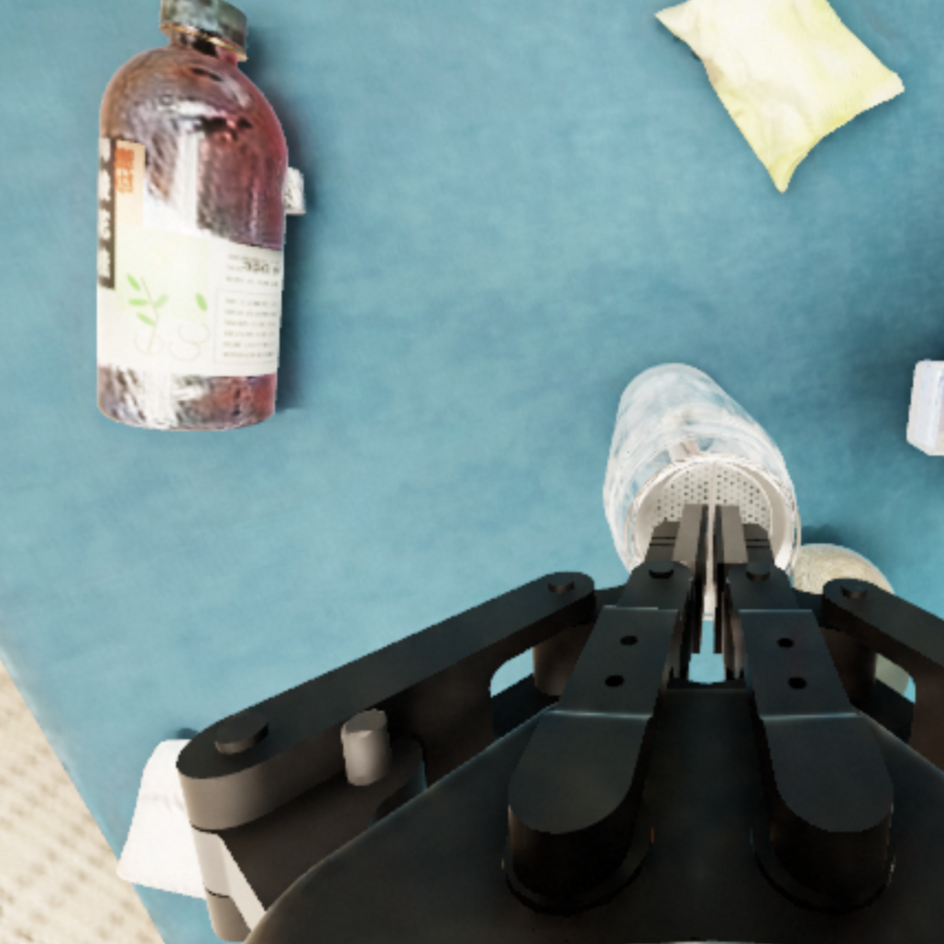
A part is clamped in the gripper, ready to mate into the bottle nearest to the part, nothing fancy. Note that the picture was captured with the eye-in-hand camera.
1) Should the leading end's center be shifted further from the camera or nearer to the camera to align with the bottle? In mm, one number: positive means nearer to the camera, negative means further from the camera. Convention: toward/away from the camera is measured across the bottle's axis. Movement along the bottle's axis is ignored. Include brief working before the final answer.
Leading end at (711, 522), bottle at (707, 520)
Gap along the axis ≈ 4.5 mm
Pushed straight in, it lands at (709, 517)
Its miss has a component of 2.0 px nearer to the camera
Scale that way ≈ 2.97 px/mm
Offset = 2.0 / 2.97 = 0.7 mm
=> -0.7
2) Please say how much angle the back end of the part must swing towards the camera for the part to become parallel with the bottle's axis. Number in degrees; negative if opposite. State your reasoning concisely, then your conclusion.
Leading end at (711, 522)
10 mm back along its center line: (713, 534)
If it were straight, that would be at (715, 534)
The difference has a component of 0.9 px nearer to the camera
At about 3.19 px/mm, that's 0.9 / 3.19 = 0.3 mm
Its back end leans asin(0.3 / 10) = 2° that way, so its leading end points further from the camera
=> -2
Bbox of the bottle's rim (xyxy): [620, 437, 789, 597]
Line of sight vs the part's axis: 20°
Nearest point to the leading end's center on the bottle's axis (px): (708, 525)
